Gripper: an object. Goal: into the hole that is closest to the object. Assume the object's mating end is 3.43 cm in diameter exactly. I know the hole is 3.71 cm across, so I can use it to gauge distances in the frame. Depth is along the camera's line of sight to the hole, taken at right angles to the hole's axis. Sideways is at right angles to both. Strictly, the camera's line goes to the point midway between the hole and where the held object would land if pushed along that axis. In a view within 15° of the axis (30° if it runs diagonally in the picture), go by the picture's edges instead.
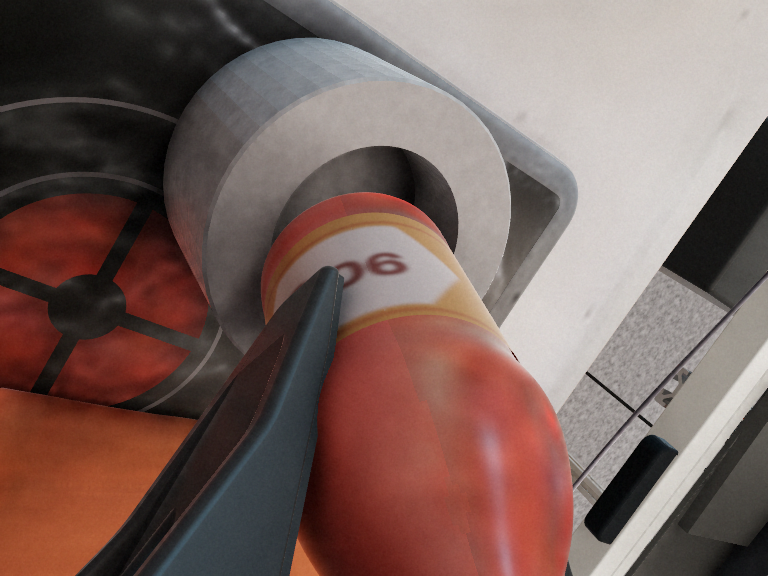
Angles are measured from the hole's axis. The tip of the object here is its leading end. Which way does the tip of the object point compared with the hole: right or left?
Right
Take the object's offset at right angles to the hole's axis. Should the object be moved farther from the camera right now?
No
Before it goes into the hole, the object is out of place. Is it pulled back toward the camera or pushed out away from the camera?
Pushed out
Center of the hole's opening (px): (369, 245)
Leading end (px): (356, 277)
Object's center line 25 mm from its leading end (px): (383, 353)
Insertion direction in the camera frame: [-0.40, -0.43, 0.81]
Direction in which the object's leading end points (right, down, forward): [-0.19, -0.47, 0.86]
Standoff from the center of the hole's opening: 3.7 mm
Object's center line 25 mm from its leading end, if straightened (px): (417, 345)
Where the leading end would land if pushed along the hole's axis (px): (349, 269)
